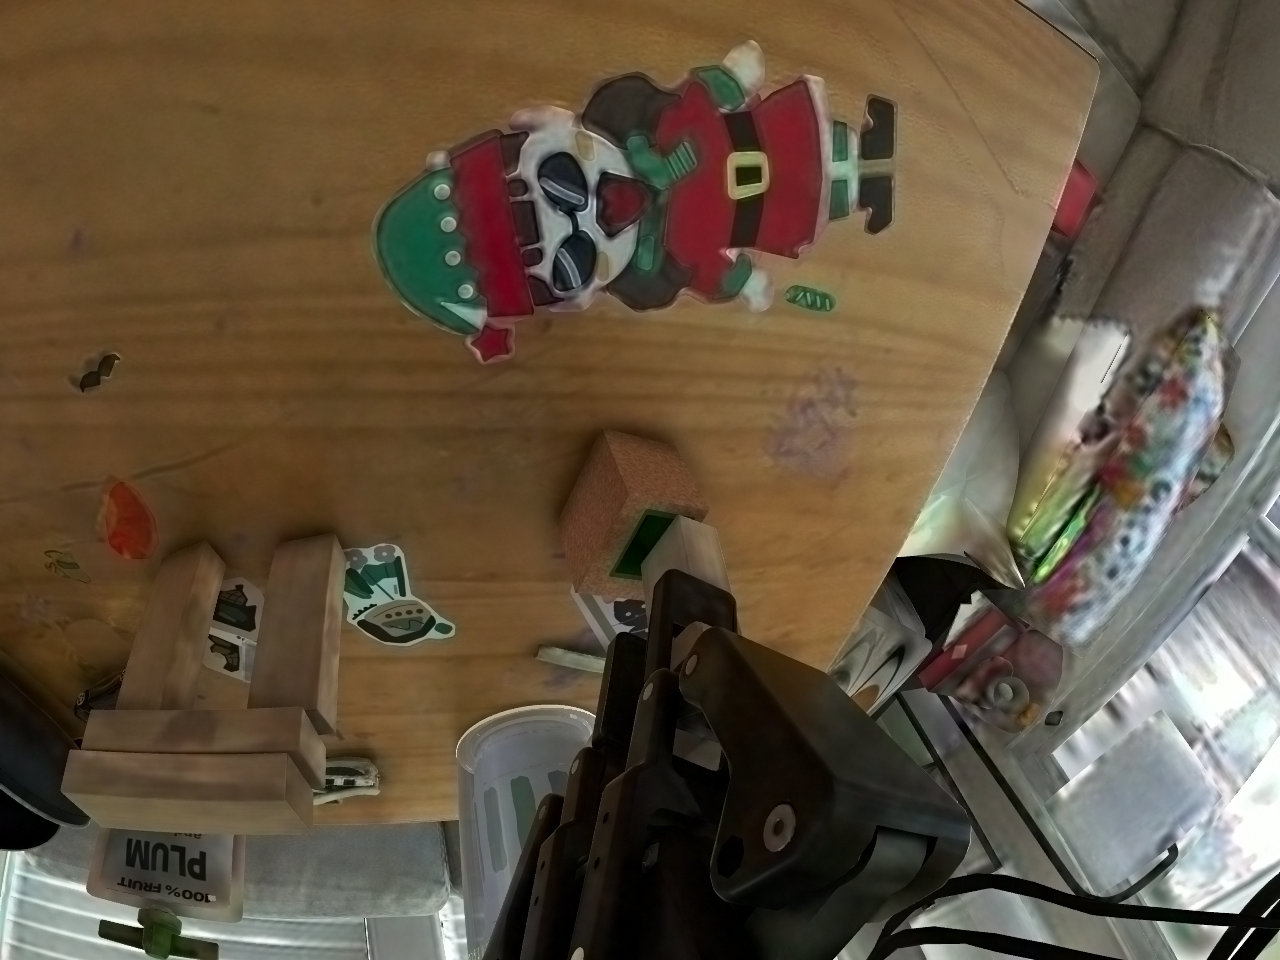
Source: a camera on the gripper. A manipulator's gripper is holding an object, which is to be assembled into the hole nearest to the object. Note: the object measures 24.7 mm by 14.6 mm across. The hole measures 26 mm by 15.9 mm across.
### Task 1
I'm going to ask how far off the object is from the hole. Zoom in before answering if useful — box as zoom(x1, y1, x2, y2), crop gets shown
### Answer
zoom(530, 460, 910, 840)
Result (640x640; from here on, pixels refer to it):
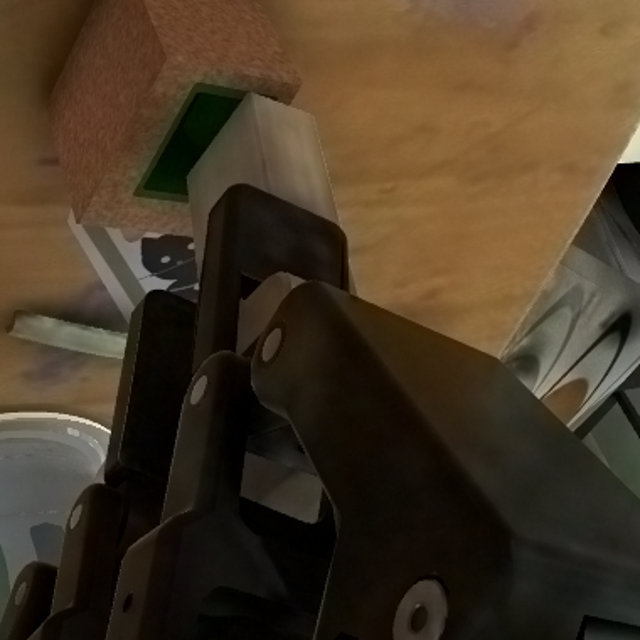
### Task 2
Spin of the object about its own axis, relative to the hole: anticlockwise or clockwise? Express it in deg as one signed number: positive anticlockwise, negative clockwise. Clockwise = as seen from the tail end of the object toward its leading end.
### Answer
-3
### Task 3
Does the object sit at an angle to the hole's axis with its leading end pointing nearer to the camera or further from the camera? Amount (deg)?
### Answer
Further, 5°
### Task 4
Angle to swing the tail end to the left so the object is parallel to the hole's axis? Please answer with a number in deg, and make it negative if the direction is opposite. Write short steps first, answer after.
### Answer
Leading end at (248, 145)
50 mm back along its center line: (285, 358)
If it were straight, that would be at (342, 353)
The difference has a component of 54.5 px to the left
At about 6.23 px/mm, that's 54.5 / 6.23 = 8.7 mm
Its tail end leans asin(8.7 / 50) = 10° that way, so its leading end points to the right
Final answer: -10
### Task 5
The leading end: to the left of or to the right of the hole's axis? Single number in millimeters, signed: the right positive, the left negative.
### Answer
8.0
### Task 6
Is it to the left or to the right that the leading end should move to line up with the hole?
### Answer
Left
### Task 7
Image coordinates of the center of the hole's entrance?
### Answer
(204, 147)
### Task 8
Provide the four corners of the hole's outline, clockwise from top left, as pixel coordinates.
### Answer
(197, 91), (268, 104), (210, 198), (141, 189)
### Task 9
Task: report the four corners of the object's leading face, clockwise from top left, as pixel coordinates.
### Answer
(248, 89), (314, 113), (248, 197), (184, 176)
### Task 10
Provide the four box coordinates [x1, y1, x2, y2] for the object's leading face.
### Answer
[184, 89, 314, 197]
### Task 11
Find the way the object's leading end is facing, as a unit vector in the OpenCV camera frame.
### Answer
[-0.08, -0.60, 0.79]
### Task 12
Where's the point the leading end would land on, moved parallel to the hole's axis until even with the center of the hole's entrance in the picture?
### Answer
(242, 132)
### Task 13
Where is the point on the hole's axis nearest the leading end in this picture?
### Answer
(210, 161)
